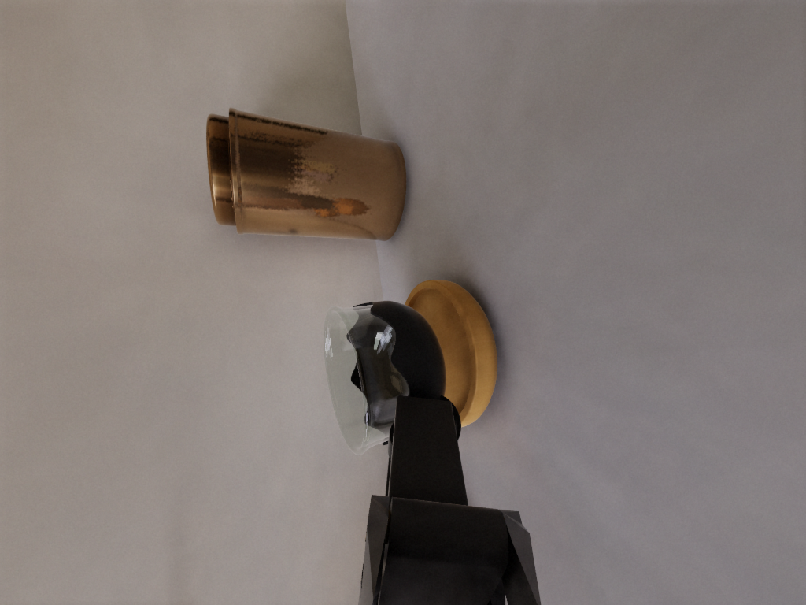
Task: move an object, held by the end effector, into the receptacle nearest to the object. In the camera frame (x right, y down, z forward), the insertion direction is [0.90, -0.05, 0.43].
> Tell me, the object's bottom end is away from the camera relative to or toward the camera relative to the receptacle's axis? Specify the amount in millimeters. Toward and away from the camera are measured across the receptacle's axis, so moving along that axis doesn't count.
9 mm toward
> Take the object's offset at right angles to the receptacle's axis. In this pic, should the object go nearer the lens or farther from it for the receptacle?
Farther
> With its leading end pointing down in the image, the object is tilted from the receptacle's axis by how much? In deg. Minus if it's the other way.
-4
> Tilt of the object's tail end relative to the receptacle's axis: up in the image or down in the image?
down
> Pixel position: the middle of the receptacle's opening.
(429, 353)
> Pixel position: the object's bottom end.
(420, 360)
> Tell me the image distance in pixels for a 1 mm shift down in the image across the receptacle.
1.6
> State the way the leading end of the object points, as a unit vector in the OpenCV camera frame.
[0.89, -0.12, 0.44]
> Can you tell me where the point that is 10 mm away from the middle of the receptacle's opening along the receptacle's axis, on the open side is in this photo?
(415, 355)
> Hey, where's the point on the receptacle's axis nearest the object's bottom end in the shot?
(412, 355)
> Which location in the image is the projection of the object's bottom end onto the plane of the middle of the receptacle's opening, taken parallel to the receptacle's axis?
(437, 357)
